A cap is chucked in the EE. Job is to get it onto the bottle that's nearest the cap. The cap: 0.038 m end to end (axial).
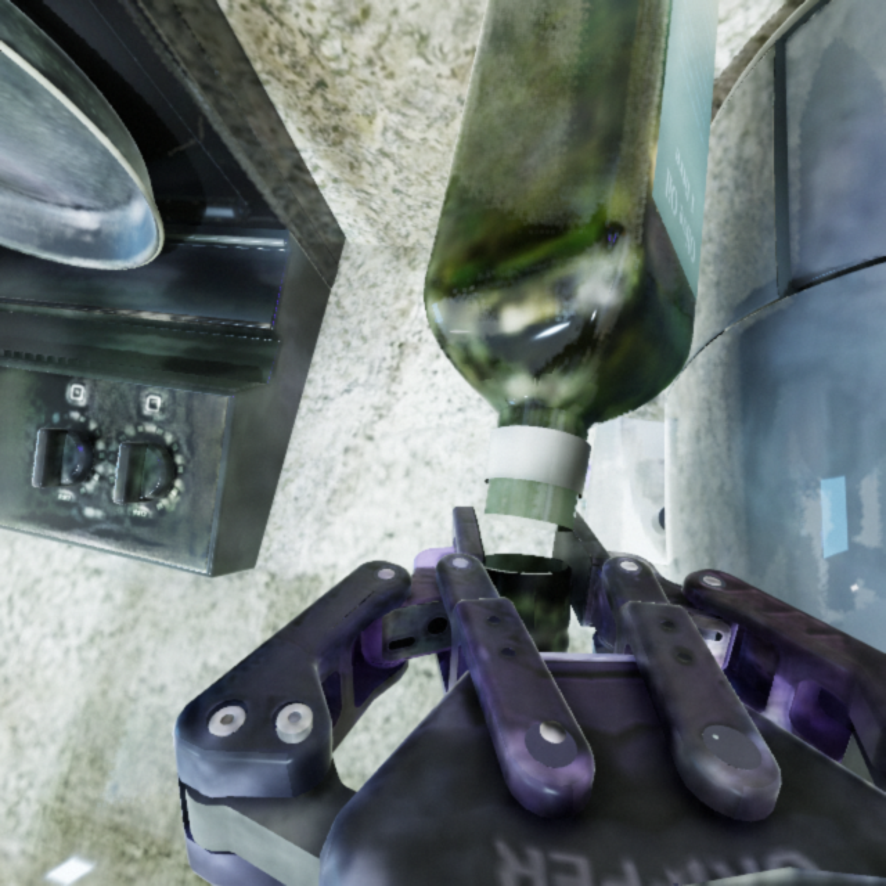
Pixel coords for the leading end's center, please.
(521, 562)

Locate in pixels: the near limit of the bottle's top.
(528, 518)

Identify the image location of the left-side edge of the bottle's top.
(483, 515)

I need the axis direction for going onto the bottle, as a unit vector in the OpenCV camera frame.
[0.19, -0.95, 0.23]

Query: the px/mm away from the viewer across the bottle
0.3

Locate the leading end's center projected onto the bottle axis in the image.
(521, 562)

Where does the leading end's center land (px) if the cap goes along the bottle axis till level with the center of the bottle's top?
(526, 525)

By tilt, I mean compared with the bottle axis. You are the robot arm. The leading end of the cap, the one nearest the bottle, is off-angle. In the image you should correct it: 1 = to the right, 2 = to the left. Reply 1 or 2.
1

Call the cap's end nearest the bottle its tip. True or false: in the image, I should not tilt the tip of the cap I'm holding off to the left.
True

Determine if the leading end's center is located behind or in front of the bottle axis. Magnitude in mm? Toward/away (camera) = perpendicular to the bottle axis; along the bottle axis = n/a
Hard to tell from this view: somewhere between 3.0 mm in front and 14.0 mm behind. I'd look again from closer, or from another side.

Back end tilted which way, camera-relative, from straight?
Away from the camera.

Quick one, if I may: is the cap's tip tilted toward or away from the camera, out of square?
Toward
